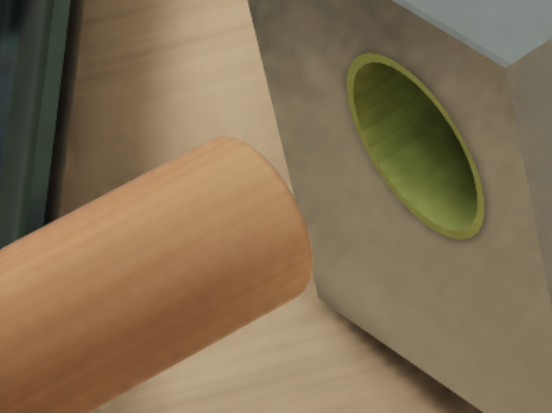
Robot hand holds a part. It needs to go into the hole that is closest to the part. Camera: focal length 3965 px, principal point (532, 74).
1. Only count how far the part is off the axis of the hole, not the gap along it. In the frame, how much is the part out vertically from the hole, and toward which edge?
3.3 mm, toward the top edge
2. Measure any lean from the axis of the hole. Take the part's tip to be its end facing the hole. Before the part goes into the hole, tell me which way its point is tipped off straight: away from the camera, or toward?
Away
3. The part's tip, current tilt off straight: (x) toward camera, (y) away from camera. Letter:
y
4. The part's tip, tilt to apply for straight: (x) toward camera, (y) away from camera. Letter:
x
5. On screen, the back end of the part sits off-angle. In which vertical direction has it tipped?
Up
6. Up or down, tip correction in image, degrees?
Up 4°
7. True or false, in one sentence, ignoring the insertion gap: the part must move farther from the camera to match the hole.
False, it must not move farther from the camera.
